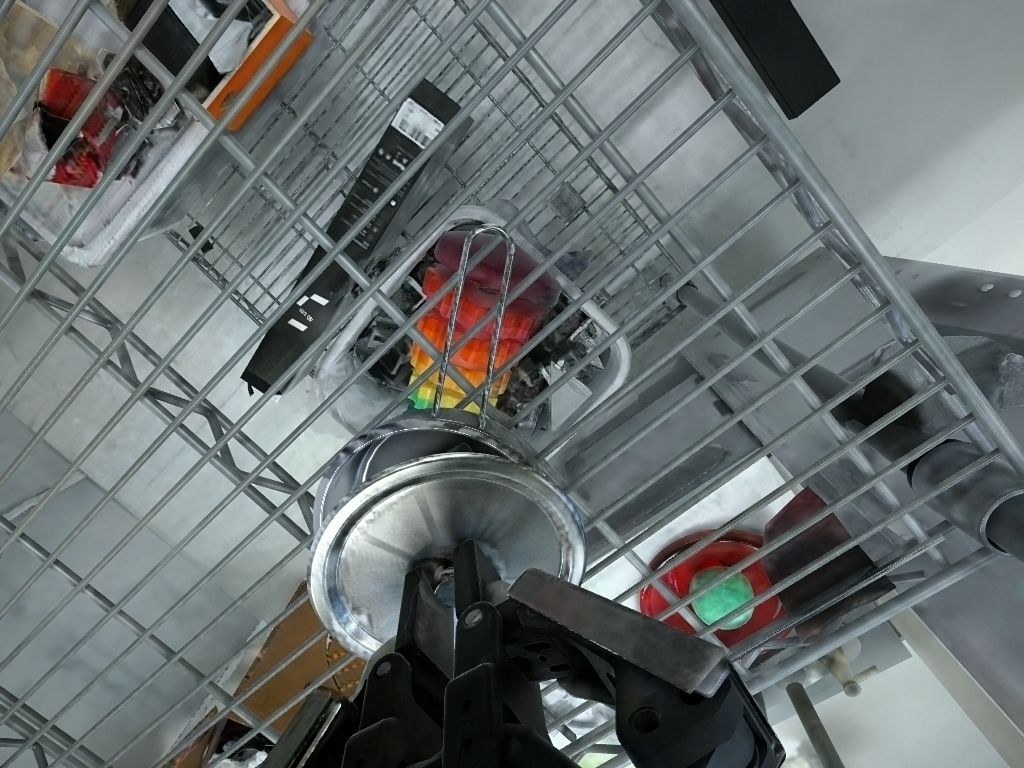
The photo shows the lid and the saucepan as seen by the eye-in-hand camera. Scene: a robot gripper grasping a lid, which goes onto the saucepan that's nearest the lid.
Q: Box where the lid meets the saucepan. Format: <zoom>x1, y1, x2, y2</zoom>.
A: <zoom>250, 278, 740, 768</zoom>
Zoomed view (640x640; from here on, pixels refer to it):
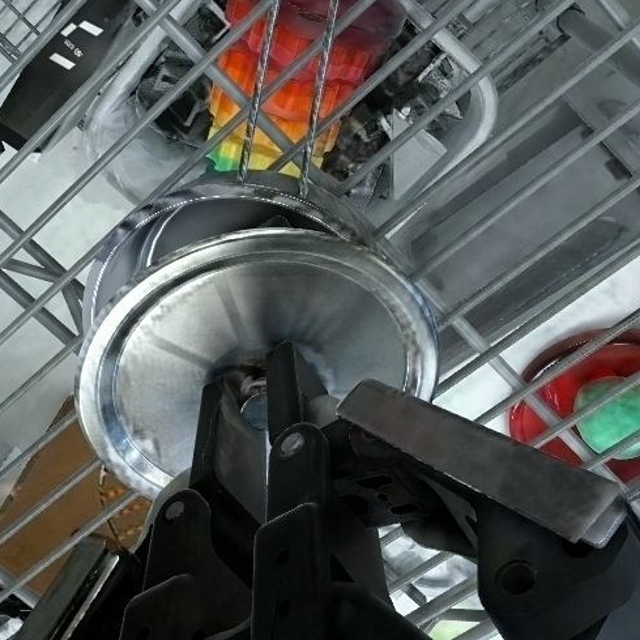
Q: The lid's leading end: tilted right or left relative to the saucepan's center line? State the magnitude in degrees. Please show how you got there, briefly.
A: Leading end at x=265, y=382
10 mm back along its center line: x=267, y=409
If it were straight, that would be at x=258, y=406
The difference has a component of 9.6 px right
At about 3.78 px/mm, that's 9.6 / 3.78 = 2.5 mm
Its back end leans asin(2.5 / 10) = 14° that way, so its leading end points left
Answer: 14 deg left
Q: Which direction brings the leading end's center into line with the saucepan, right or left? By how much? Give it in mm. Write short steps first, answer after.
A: Leading end at x=265, y=382, saucepan at x=241, y=337
Gap along the axis ≈ 19.0 mm
Pushed straight on, it lands at x=276, y=342
Its miss has a component of 34.8 px right
Scale that way ≈ 3.3 px/mm
Offset = 34.8 / 3.3 = 10.5 mm
Answer: 10.5 mm left
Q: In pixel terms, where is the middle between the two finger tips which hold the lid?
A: x=262, y=389
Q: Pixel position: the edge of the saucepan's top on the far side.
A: x=203, y=462
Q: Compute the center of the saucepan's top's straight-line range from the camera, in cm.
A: 22.5 cm
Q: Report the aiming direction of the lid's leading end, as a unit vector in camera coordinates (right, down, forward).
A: [-0.17, -0.39, 0.90]
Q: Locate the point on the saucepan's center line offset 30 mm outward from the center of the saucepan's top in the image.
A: x=217, y=403
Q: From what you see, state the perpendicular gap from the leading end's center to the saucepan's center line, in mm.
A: 10.7
